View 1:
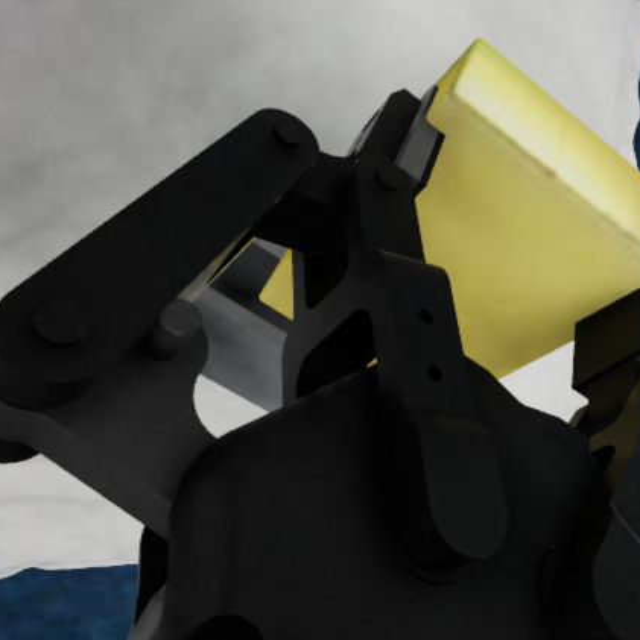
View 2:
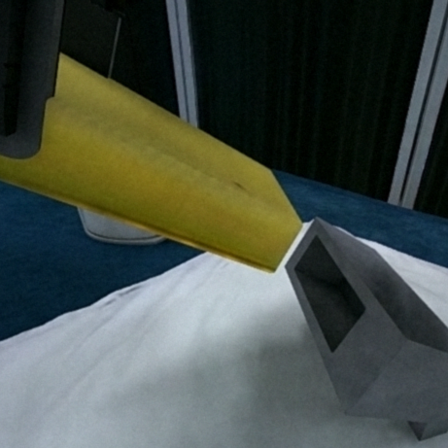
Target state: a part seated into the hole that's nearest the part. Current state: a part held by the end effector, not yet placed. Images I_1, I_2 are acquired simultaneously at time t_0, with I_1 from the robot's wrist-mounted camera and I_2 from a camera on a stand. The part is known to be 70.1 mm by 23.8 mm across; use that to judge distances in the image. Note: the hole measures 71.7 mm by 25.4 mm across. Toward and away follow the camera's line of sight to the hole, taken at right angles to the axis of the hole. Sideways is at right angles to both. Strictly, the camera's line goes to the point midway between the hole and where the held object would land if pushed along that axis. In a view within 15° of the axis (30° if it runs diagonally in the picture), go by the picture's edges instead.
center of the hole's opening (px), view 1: (296, 303)
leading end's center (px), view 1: (364, 329)
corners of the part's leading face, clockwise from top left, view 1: (289, 245), (455, 355), (437, 412), (256, 299)
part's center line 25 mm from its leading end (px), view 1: (404, 299)
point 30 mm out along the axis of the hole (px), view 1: (333, 270)
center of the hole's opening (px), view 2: (323, 285)
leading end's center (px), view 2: (272, 214)
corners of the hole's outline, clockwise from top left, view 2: (316, 234), (366, 309), (332, 354), (293, 268)
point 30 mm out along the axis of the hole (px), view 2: (269, 263)
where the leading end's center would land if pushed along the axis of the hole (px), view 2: (329, 243)
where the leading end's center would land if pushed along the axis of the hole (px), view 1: (318, 361)
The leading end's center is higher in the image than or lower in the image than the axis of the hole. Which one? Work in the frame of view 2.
higher
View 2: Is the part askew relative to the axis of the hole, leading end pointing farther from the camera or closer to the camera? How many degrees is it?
0.5° farther
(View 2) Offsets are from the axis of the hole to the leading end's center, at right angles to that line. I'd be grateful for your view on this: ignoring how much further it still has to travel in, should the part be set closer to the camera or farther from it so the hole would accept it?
closer
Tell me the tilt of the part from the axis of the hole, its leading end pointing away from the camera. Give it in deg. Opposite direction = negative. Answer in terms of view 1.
-1.0
